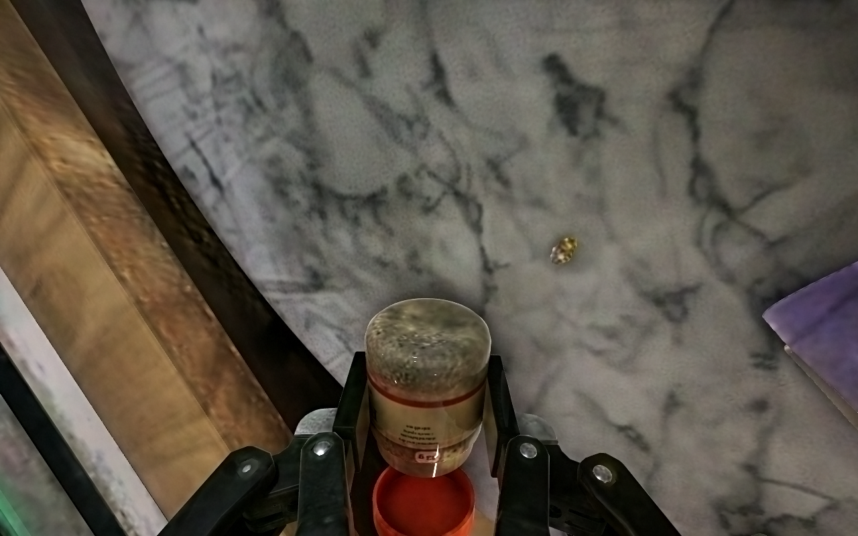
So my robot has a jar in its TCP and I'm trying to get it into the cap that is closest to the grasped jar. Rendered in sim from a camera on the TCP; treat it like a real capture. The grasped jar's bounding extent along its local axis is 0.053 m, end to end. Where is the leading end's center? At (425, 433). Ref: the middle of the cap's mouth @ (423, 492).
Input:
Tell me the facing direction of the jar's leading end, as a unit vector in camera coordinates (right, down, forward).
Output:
[-0.03, 0.92, 0.39]
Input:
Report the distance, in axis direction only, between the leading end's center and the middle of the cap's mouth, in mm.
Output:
27 mm
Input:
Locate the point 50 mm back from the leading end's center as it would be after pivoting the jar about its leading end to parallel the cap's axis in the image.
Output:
(425, 321)
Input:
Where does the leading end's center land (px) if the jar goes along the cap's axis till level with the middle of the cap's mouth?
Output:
(424, 487)
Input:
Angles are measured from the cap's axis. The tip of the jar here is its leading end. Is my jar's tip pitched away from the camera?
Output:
Yes.
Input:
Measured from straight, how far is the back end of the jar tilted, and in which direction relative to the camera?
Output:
7.4°, toward the camera
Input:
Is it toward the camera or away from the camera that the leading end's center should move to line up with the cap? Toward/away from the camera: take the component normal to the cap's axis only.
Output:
Toward
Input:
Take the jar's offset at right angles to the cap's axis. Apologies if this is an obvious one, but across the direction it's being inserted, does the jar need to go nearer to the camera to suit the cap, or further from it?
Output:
nearer
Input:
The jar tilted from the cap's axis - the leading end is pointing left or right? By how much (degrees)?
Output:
Left, 1.1 degrees
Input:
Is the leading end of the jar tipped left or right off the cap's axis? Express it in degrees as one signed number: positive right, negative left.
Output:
-1.1
